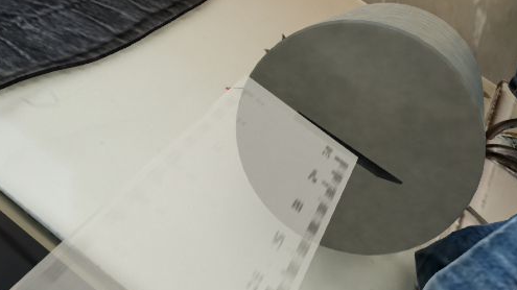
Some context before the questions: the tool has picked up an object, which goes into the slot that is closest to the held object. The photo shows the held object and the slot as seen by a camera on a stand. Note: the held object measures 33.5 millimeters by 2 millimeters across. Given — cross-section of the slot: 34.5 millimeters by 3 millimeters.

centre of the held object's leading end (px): (300, 118)
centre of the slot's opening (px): (346, 149)
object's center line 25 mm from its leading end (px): (257, 177)
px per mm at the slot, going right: 3.6
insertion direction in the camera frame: [0.39, -0.38, 0.84]
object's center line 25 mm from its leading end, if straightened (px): (256, 157)
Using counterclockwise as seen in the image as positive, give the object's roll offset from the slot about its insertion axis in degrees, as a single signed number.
-5
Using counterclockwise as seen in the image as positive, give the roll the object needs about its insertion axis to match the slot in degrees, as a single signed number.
5
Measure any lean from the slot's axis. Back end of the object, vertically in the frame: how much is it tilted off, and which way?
10°, down
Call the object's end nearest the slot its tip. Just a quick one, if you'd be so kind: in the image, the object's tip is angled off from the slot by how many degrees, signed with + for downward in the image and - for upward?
-10°
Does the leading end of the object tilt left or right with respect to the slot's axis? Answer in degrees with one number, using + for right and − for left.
0
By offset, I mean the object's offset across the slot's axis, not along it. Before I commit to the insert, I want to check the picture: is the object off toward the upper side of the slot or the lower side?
It's off toward the upper side in the picture.
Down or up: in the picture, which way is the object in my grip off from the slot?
up
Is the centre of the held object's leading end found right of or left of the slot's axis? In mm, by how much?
8.4 mm left
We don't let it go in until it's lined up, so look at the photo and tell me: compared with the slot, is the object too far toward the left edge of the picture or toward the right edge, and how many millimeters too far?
Toward the left edge, 8.4 mm
